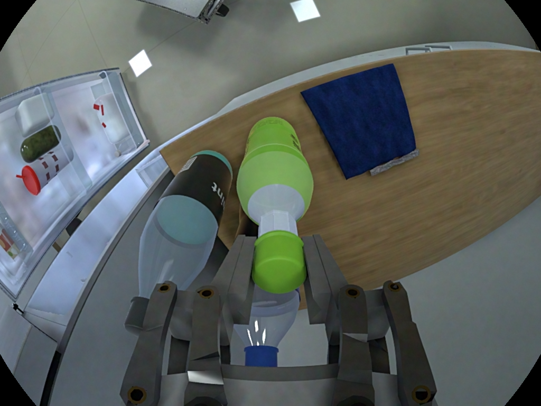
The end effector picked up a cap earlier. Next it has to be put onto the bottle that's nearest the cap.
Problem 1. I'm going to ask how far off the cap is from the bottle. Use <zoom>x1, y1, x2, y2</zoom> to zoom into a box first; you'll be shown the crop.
<zoom>220, 220, 320, 320</zoom>
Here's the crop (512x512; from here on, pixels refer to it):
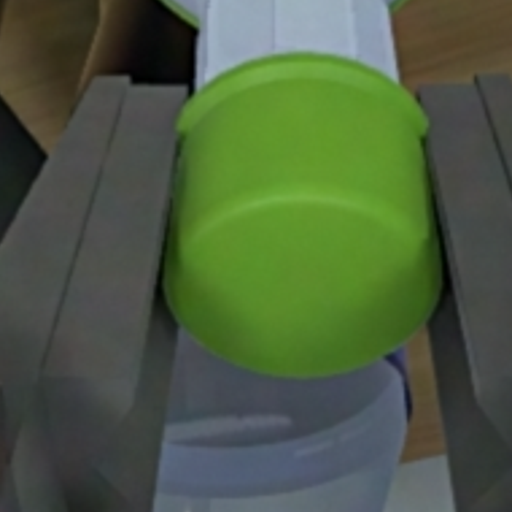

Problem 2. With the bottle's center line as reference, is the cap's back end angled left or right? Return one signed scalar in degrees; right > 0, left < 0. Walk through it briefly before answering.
Leading end at (301, 164)
20 mm back along its center line: (302, 280)
If it were straight, that would be at (308, 299)
The difference has a component of 4.5 px left
At about 9.21 px/mm, that's 4.5 / 9.21 = 0.5 mm
Its back end leans asin(0.5 / 20) = 1° that way, so its leading end points right
Answer: -1

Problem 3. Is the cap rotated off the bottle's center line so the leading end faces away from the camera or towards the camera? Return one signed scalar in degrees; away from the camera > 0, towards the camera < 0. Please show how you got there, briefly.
Leading end at (301, 164)
20 mm back along its center line: (302, 280)
If it were straight, that would be at (308, 299)
The difference has a component of 17.4 px towards the camera
At about 5.21 px/mm, that's 17.4 / 5.21 = 3.3 mm
Its back end leans asin(3.3 / 20) = 9° that way, so its leading end points away from the camera
Answer: +9

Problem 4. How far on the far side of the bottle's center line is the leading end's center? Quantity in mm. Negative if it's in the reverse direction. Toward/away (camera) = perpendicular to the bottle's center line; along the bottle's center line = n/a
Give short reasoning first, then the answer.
Leading end at (301, 164), bottle at (296, 121)
Gap along the axis ≈ 7.8 mm
Pushed straight on, it lands at (299, 118)
Its miss has a component of 2.5 px towards the camera
Scale that way ≈ 5.43 px/mm
Offset = 2.5 / 5.43 = 0.5 mm
Answer: -0.5

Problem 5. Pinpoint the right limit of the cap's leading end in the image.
(435, 158)

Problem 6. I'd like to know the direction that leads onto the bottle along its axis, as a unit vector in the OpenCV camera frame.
[-0.01, -0.58, 0.82]

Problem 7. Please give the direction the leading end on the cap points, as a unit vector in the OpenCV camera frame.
[0.02, -0.43, 0.90]

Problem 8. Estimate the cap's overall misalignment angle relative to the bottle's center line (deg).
10°
